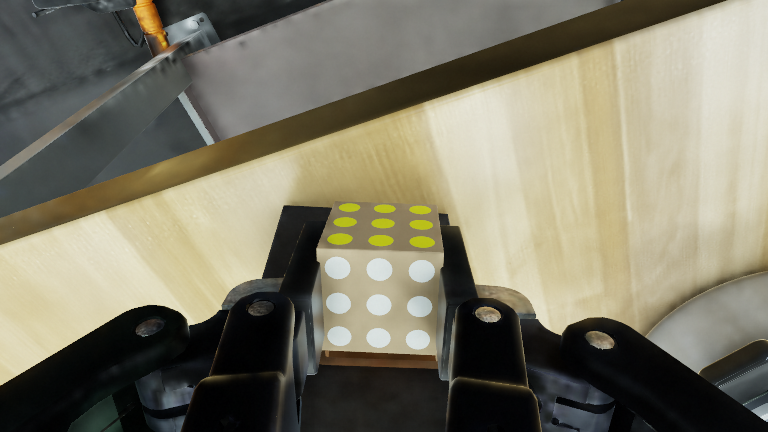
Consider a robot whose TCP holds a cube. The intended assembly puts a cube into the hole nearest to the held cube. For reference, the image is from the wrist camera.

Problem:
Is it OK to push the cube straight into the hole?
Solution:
Not yet. Tilt the cube's back end 4.0° to the right and 10.0° nearer to the camera, pivoting on its leading end. Turn it 4.2° anticlockwise, as seen from its back end. Shift the cube 8.5 mm further from the camera. Then slide it straight in.
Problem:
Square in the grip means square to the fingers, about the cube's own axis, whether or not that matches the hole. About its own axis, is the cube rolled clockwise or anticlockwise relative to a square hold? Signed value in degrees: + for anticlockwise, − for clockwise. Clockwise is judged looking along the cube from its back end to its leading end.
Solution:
-1.1
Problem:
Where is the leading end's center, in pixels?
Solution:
[381, 319]
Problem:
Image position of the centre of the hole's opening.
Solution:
[386, 313]
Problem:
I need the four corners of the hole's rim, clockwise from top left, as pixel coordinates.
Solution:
[333, 273], [436, 277], [450, 361], [324, 357]
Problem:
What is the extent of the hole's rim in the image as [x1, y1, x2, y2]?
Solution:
[324, 273, 450, 361]
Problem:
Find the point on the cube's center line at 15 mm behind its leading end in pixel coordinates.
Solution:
[382, 272]
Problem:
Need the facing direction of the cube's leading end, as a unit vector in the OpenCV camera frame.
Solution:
[-0.02, 0.92, 0.40]
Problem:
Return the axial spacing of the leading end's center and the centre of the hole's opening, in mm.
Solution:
6.2
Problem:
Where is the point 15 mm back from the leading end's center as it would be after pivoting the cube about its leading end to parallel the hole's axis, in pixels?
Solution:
[385, 278]
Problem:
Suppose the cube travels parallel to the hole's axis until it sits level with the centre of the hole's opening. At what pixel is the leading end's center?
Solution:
[379, 334]
